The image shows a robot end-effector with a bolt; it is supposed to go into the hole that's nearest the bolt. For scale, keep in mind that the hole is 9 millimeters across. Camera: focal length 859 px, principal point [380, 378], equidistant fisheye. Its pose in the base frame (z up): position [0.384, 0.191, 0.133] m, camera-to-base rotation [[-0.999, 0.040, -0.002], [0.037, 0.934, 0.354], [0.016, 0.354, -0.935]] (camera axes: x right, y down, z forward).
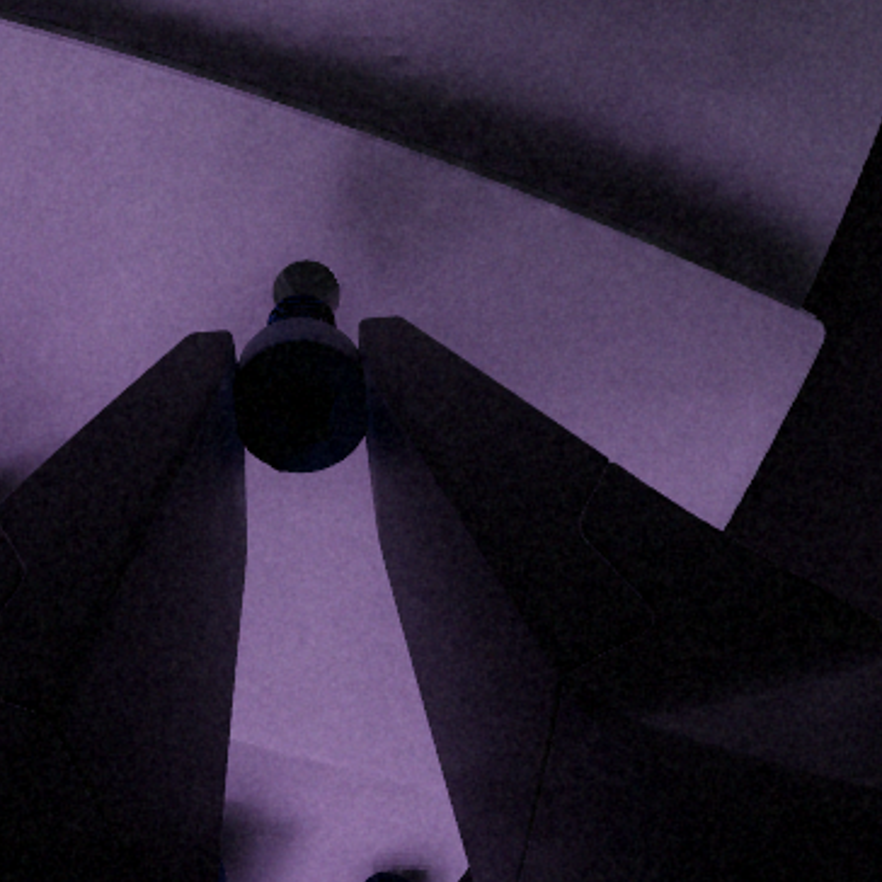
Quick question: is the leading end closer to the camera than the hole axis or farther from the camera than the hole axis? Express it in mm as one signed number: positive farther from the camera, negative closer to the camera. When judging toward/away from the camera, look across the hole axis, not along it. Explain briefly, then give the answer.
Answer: Leading end at [301, 326], hole at [306, 293]
Gap along the axis ≈ 12.9 mm
Pushed straight in, it lands at [308, 297]
Its miss has a component of 3.7 px farther from the camera
Scale that way ≈ 7.14 px/mm
Offset = 3.7 / 7.14 = 0.5 mm
So: 0.5
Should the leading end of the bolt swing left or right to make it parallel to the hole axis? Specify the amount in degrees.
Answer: right, 3°
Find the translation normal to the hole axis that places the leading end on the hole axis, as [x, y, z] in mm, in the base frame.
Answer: [0.2, -0.6, 0.0]
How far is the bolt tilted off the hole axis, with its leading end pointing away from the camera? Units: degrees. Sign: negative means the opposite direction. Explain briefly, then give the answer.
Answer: If it were straight, the bolt would be seen about 18° from end-on
It's seen about 15° from end-on
Its rear end leans 18 - 15 = 3° closer to the camera, so its leading end points farther from the camera
So: 3
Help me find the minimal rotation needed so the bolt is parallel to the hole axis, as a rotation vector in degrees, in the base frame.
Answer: [-2, 3, 0]
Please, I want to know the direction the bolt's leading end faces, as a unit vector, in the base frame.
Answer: [0.06, 0.04, -1.00]
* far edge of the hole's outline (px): [299, 324]
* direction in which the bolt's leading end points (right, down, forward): [-0.07, -0.31, 0.95]
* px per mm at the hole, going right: 7.4
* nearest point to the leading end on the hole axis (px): [299, 321]
